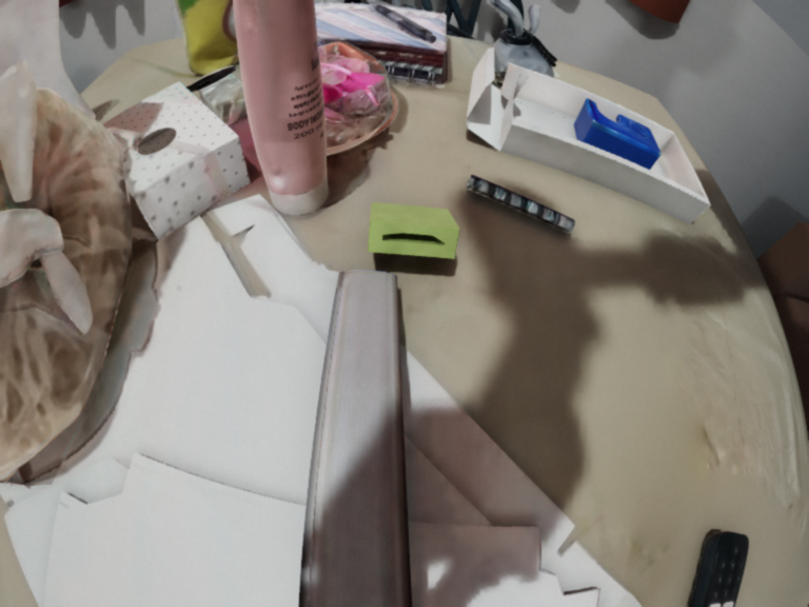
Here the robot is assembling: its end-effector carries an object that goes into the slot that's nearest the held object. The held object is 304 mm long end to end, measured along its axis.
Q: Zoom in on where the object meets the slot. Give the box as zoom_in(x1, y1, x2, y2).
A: zoom_in(240, 200, 510, 470)
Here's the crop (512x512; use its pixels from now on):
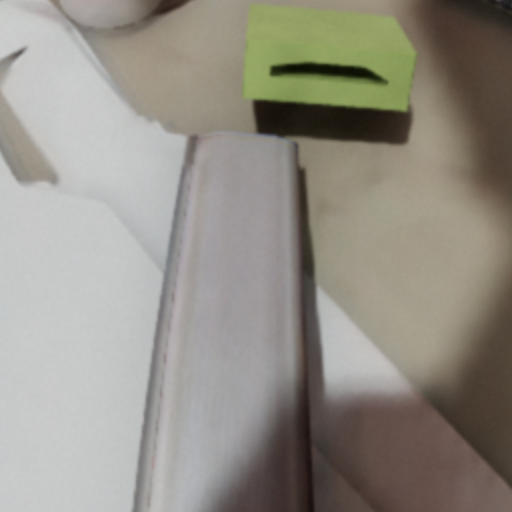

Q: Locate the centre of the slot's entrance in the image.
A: (330, 72)

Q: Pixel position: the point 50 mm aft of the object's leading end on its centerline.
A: (234, 266)

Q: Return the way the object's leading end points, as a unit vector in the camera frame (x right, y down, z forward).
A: [-0.04, -0.64, 0.77]

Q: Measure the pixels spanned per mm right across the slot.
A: 3.7

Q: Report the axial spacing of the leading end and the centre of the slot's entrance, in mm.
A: 3.6 mm

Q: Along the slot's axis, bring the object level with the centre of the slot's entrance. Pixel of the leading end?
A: (243, 132)

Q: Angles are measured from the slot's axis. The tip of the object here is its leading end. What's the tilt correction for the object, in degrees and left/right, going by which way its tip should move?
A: 1.5° left

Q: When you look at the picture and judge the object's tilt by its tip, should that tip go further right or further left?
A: The tip should go further left.

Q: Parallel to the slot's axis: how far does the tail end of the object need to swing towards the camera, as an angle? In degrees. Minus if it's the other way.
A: 9.1

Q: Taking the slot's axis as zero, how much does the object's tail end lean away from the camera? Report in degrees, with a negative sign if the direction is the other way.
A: 9.1

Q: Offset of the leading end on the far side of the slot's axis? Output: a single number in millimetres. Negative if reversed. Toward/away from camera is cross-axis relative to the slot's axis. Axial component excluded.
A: 16.4

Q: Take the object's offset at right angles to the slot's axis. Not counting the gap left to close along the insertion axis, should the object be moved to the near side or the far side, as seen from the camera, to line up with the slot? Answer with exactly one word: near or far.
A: near

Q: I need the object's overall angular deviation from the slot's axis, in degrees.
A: 9.2°
